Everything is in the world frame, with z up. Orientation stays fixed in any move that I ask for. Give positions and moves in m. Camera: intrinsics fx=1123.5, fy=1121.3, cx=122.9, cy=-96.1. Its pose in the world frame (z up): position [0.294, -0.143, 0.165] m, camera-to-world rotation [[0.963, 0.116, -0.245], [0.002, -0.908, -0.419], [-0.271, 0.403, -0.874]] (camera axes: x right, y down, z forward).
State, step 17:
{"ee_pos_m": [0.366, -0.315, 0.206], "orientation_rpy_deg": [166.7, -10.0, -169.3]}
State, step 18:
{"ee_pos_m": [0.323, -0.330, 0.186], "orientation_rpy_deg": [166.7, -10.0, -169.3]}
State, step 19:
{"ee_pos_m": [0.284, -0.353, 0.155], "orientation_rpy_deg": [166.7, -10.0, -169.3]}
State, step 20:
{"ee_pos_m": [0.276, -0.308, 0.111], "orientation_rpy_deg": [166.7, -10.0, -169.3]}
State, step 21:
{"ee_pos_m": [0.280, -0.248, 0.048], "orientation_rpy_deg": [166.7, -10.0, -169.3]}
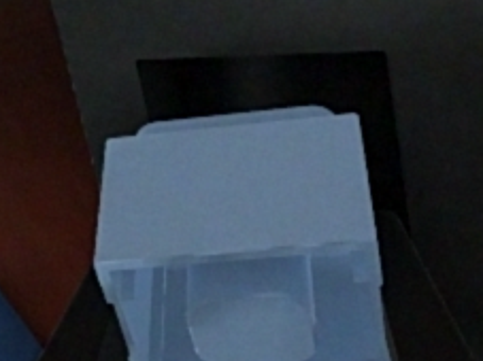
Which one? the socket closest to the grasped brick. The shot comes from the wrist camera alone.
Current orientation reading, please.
[166.7, -10.0, -169.3]
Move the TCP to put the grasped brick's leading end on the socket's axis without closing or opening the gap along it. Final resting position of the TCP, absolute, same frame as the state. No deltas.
[0.283, -0.248, 0.048]
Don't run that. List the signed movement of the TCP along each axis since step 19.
[-0.004, 0.105, -0.107]
